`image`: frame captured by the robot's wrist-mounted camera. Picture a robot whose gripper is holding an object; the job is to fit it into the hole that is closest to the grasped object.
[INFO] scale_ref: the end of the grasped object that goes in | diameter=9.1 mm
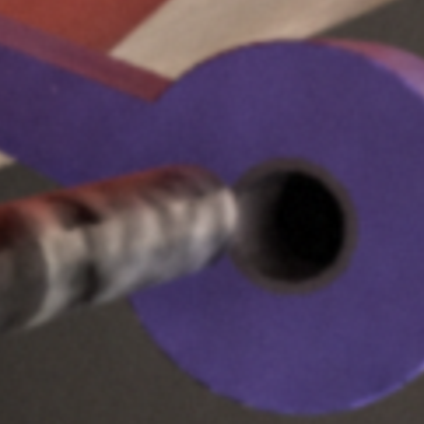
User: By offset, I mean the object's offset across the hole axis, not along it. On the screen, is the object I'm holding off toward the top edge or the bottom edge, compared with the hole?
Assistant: top

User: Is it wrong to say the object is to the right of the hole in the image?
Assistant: Yes

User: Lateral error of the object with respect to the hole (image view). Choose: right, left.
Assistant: Left

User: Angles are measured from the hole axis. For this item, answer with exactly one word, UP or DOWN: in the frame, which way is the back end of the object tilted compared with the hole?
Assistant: DOWN

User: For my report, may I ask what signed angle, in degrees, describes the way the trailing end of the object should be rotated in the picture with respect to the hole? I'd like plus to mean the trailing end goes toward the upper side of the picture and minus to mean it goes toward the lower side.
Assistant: +3°

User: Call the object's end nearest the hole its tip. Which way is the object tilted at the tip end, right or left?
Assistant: Right

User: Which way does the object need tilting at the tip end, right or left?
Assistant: Left
